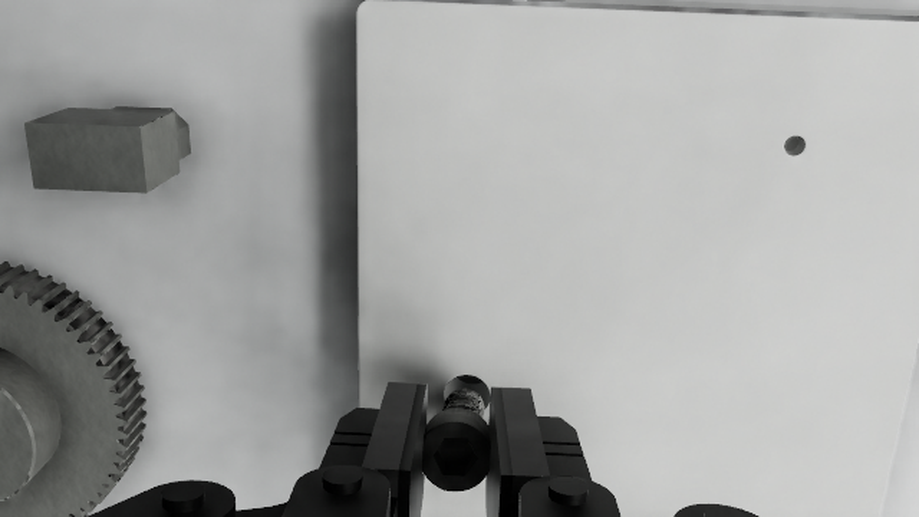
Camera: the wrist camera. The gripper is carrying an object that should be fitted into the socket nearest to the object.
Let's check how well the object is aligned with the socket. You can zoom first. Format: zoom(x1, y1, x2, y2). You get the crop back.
zoom(390, 337, 570, 517)
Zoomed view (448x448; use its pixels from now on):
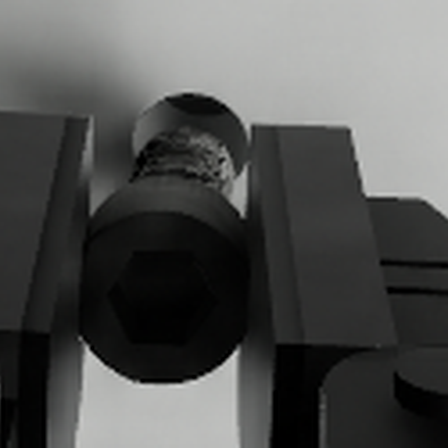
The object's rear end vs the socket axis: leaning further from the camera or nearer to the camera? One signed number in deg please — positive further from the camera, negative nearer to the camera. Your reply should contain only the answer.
-12.0
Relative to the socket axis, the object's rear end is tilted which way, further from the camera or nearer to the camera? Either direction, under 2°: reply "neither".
nearer
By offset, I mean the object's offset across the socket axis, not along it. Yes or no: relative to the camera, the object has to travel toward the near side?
Yes
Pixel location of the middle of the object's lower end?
(183, 174)
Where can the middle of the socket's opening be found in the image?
(190, 145)
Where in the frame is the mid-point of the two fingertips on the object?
(163, 293)
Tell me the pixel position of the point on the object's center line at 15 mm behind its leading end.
(172, 236)
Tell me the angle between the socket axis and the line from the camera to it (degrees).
28.6
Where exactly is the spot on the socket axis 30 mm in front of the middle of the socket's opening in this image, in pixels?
(153, 361)
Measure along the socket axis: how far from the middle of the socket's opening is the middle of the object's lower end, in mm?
1.1 mm
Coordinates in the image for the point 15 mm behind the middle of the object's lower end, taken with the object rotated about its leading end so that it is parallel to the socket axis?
(166, 276)
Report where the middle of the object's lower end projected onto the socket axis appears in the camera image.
(189, 152)
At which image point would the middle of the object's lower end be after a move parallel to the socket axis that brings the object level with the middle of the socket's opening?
(185, 168)
